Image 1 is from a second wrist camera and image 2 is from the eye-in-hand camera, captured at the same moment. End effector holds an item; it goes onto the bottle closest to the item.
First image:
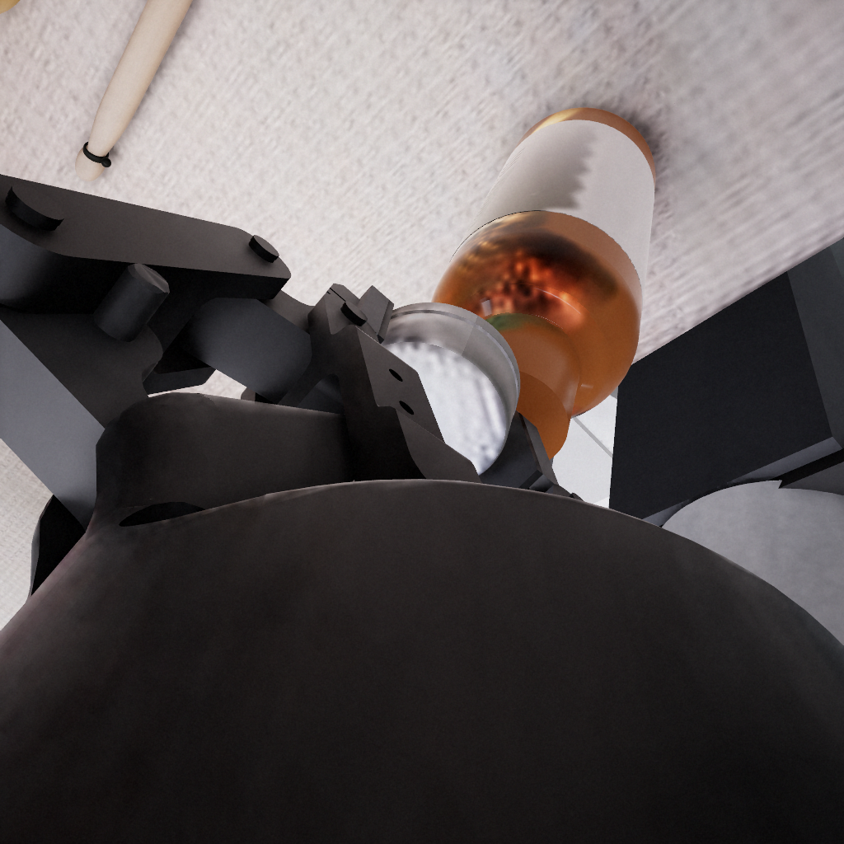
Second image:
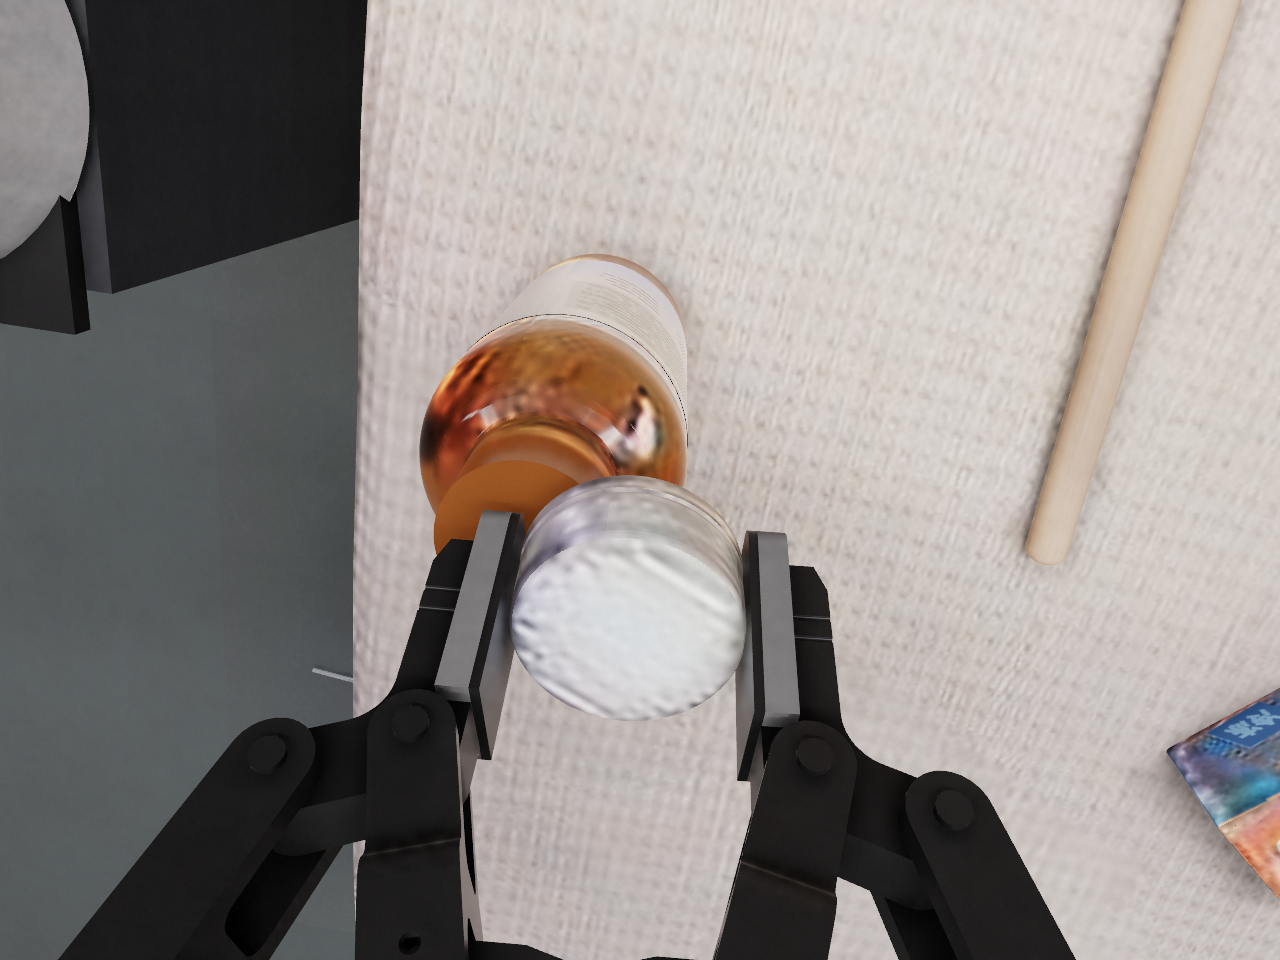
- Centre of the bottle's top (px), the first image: x=501, y=421
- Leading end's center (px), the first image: x=435, y=379
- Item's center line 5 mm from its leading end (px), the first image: x=432, y=390
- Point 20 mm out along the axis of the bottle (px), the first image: x=486, y=474
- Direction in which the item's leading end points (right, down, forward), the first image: [0.19, -0.54, 0.82]
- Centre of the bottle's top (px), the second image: x=521, y=543
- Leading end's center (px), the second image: x=631, y=571
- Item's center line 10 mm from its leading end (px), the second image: x=627, y=604
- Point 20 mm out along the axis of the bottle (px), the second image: x=498, y=596
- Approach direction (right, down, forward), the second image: [0.08, -0.38, 0.92]
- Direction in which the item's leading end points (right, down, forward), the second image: [0.06, -0.49, 0.87]
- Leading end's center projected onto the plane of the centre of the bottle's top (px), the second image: x=633, y=558
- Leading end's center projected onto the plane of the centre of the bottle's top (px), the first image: x=440, y=367
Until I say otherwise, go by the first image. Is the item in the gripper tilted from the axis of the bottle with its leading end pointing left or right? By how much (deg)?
2 degrees left
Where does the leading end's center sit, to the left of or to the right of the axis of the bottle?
Left
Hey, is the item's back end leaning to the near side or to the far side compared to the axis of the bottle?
Near side
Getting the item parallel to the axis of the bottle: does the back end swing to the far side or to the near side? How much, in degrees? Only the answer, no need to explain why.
7 degrees to the far side
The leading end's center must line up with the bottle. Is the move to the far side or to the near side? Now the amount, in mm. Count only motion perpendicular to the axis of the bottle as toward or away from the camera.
10.4 mm to the far side
